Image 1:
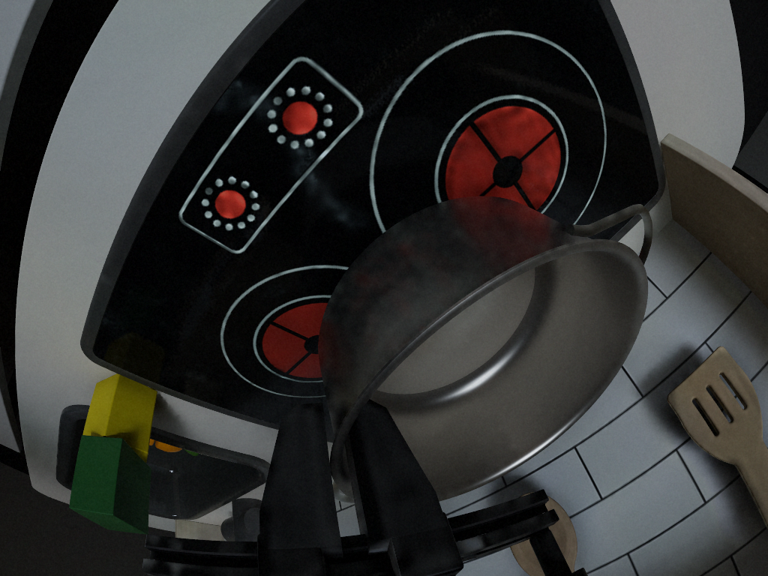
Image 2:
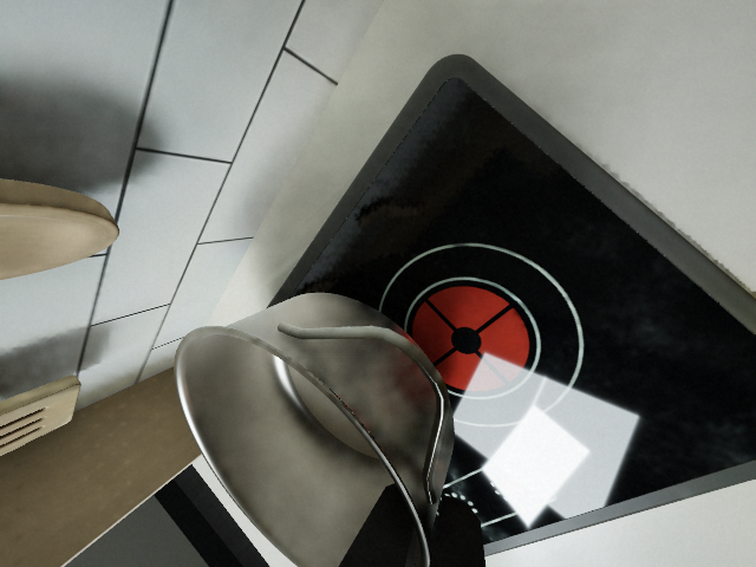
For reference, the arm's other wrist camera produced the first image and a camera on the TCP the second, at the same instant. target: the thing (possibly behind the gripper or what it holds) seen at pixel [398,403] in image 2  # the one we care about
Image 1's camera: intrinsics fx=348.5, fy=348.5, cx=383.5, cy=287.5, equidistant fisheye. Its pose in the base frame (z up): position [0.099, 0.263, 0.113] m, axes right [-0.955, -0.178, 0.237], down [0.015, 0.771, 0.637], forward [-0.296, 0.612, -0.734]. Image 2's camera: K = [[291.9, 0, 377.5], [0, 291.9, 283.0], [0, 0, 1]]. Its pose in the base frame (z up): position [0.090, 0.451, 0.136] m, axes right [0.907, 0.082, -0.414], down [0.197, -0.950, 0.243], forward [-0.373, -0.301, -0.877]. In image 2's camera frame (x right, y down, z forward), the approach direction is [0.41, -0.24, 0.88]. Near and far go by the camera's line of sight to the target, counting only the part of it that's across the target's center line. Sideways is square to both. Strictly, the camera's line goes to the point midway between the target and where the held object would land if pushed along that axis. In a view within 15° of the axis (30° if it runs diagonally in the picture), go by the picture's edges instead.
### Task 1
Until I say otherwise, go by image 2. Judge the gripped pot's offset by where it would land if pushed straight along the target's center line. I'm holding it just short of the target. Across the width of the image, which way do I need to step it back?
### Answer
To the right.
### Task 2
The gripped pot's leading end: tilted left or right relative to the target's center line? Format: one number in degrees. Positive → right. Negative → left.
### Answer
1
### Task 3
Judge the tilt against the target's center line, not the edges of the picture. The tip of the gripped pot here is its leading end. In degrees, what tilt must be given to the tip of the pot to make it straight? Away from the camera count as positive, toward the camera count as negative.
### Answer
+8°
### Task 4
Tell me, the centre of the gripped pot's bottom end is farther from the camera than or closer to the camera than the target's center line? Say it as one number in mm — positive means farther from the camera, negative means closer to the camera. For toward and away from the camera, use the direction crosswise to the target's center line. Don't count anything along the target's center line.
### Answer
-6
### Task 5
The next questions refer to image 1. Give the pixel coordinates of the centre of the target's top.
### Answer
(397, 260)
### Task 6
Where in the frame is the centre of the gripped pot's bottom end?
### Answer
(447, 317)
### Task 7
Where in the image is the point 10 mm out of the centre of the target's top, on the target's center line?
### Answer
(404, 275)
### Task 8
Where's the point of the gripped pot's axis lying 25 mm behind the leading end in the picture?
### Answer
(477, 358)
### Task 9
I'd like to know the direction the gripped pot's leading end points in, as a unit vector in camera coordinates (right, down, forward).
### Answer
[-0.33, -0.54, 0.78]
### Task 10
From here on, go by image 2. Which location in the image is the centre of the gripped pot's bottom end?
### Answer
(352, 386)
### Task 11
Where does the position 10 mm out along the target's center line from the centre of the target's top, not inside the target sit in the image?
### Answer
(391, 415)
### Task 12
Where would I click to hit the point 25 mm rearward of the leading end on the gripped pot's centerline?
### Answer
(321, 421)
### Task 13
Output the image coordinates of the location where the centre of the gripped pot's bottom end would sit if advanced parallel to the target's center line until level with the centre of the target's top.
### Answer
(368, 368)
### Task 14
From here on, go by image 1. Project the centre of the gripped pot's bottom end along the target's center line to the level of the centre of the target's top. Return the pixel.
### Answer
(432, 289)
